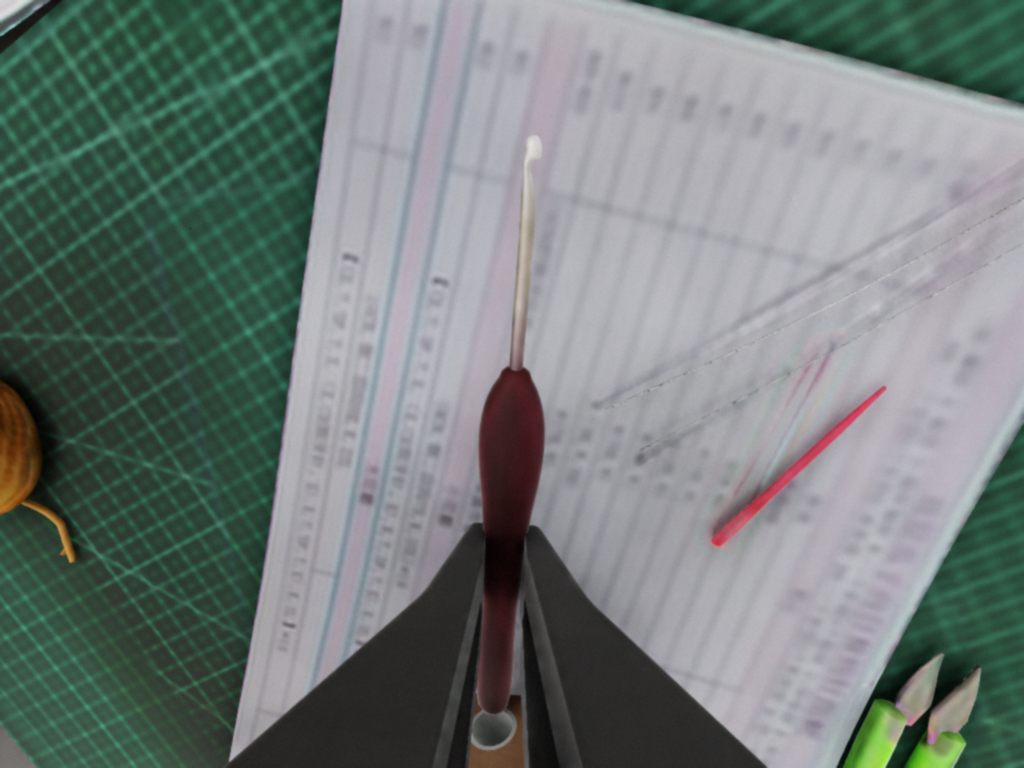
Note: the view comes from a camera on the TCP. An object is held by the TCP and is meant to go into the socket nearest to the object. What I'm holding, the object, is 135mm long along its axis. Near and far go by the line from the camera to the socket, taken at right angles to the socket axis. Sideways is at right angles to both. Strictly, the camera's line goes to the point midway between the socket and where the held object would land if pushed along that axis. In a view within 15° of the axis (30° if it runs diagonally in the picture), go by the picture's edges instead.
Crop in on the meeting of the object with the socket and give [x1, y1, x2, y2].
[410, 598, 580, 768]
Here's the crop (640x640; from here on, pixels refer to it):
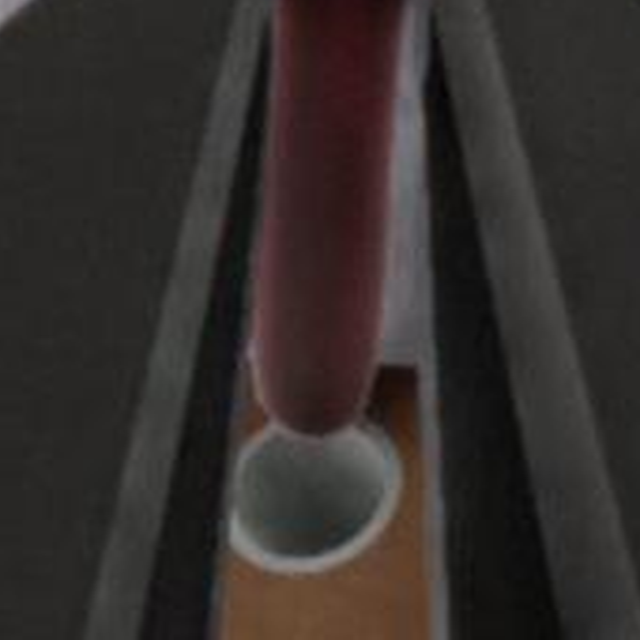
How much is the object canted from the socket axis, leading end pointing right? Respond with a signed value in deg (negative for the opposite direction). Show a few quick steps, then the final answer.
Leading end at (310,408)
30 mm back along its center line: (330,135)
If it were straight, that would be at (169,137)
The difference has a component of 141.4 px right
At about 16.97 px/mm, that's 141.4 / 16.97 = 8.3 mm
Its tail end leans asin(8.3 / 30) = 16° that way, so its leading end points left
So: -16
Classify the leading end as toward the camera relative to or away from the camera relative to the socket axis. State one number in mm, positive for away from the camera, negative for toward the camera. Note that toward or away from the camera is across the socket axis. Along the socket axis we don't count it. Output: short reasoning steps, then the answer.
Leading end at (310,408), socket at (310,487)
Gap along the axis ≈ 0.9 mm
Pushed straight in, it lands at (314,415)
Its miss has a component of 55.6 px away from the camera
Scale that way ≈ 13.78 px/mm
Offset = 55.6 / 13.78 = 4.0 mm
So: 4.0
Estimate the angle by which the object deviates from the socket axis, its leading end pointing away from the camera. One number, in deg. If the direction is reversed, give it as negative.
11
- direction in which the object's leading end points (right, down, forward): [-0.06, 0.86, 0.50]
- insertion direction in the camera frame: [0.27, 0.84, 0.47]
